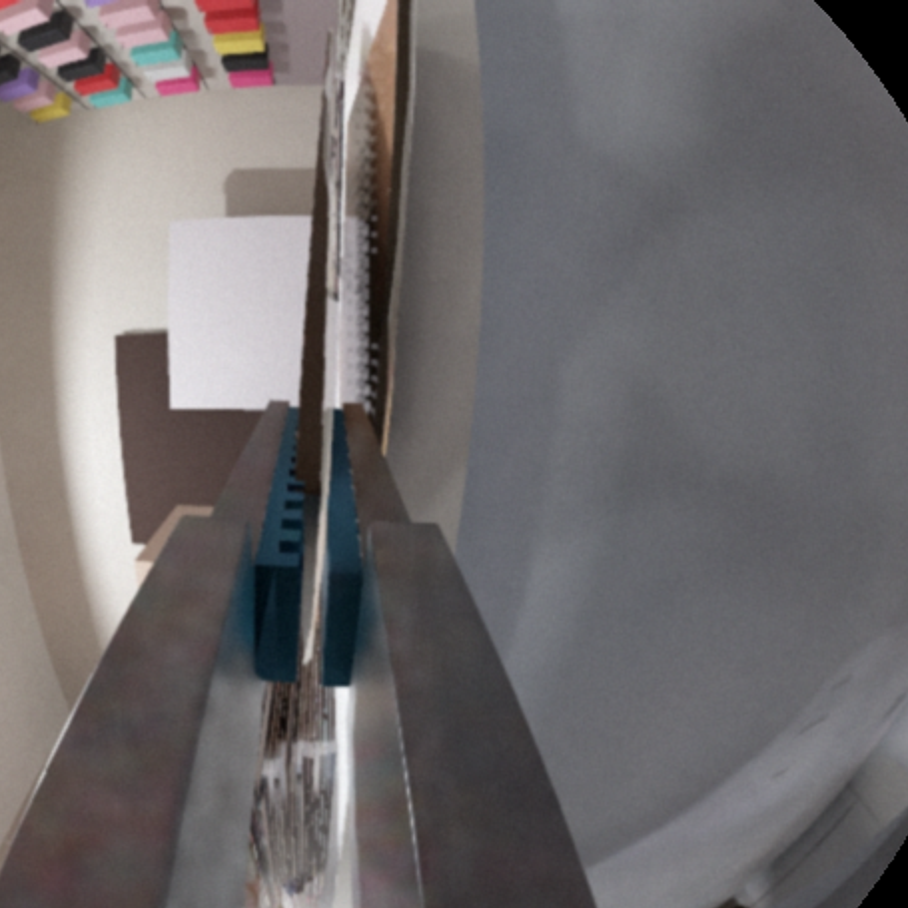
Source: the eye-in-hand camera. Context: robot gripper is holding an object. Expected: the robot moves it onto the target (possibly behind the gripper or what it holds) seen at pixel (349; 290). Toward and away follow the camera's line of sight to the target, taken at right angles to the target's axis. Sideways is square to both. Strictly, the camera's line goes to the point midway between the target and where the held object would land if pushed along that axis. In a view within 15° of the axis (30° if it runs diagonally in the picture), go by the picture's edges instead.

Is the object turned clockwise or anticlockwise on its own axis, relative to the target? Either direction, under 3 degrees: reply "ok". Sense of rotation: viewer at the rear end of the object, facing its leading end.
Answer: clockwise
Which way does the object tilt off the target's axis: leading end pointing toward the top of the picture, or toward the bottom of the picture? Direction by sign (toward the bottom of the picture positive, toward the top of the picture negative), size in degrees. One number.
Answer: 1
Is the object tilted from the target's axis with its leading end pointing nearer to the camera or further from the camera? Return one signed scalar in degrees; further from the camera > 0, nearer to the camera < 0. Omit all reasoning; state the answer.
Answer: 1
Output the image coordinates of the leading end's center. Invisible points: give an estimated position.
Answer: [325, 312]
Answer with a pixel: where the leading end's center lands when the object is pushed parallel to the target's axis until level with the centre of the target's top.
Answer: [350, 313]
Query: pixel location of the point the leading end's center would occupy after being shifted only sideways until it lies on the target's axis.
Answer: [326, 289]
